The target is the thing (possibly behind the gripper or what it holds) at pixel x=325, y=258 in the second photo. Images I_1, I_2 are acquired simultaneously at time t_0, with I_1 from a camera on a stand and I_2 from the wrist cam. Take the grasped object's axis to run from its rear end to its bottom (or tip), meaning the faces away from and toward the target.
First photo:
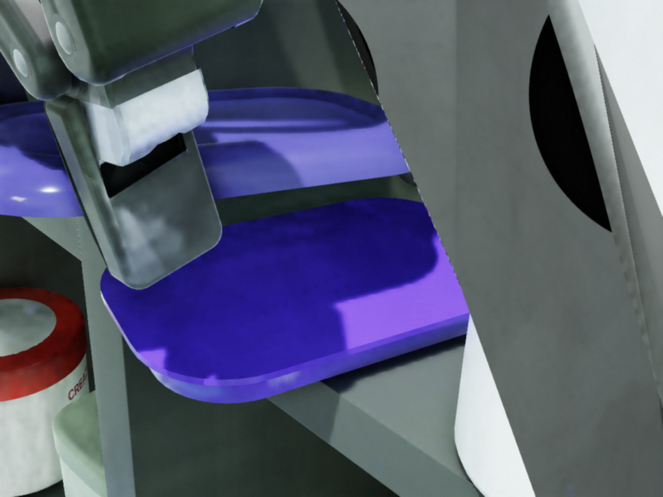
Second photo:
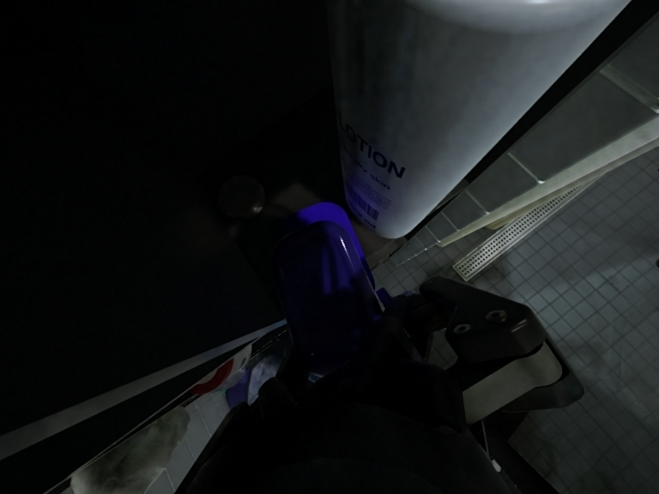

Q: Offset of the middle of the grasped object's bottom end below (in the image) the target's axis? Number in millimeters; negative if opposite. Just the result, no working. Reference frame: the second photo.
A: +32

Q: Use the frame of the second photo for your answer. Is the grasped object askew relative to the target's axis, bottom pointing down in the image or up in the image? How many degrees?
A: 1 degree down

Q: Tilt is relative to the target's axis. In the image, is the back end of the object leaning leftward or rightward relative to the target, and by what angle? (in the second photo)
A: Leftward, 6°

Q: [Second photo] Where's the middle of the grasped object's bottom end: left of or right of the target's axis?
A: right

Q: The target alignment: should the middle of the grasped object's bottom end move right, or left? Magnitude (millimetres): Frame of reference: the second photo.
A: 4 mm left

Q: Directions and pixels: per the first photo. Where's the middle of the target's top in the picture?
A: (319, 269)

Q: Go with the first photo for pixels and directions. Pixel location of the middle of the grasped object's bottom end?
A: (197, 151)

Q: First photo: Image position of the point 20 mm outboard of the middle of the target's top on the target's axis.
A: (323, 202)

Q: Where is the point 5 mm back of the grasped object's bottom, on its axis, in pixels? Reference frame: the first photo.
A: (196, 130)

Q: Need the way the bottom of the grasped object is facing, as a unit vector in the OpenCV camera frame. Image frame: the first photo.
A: [-0.05, 0.93, 0.37]

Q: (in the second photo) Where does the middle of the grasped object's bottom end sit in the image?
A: (324, 292)

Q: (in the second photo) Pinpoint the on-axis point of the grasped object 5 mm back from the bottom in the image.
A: (322, 292)

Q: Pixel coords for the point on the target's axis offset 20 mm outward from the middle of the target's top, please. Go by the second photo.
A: (322, 255)

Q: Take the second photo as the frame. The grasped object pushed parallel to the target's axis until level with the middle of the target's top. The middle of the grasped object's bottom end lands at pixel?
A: (329, 292)

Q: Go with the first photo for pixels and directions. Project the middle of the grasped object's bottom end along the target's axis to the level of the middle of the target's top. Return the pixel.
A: (201, 281)

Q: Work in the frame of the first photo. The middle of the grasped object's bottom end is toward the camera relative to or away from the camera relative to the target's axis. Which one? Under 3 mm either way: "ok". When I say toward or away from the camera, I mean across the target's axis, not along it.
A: toward

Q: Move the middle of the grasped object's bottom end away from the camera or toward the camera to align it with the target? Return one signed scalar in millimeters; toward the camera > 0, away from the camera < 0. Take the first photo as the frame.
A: -7
